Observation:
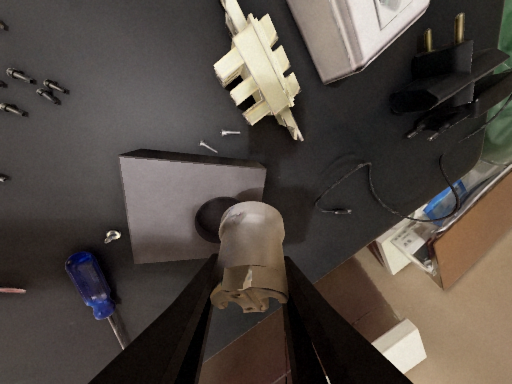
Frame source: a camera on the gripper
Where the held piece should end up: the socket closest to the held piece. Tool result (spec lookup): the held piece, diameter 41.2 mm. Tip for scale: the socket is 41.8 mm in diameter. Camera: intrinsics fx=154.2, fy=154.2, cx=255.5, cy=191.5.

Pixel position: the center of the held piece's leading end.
(252, 223)

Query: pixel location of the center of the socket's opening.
(222, 221)

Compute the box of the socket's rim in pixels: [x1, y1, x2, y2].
[194, 196, 248, 243]

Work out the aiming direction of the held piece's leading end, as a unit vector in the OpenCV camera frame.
[0.00, -0.62, 0.78]

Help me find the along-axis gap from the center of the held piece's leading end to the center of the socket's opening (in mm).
20.4 mm

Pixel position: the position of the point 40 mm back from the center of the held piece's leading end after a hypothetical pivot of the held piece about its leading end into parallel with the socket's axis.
(274, 274)

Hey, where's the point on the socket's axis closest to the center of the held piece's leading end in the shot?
(225, 238)

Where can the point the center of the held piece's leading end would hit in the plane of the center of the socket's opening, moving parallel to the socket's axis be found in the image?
(245, 209)

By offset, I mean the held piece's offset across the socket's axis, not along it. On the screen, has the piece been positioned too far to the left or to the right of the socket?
It has been positioned too far to the right.

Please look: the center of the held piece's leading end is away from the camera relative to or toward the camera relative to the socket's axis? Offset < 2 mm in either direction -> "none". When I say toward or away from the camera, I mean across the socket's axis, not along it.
toward

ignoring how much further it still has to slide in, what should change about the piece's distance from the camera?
make it farther

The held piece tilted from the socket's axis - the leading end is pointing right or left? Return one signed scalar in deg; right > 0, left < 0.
17

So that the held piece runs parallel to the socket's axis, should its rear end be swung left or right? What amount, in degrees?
right, 17°

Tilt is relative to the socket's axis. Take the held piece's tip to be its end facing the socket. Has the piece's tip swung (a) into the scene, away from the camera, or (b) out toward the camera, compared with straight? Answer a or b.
b

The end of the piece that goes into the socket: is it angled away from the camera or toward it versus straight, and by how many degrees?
Toward the camera, 14°
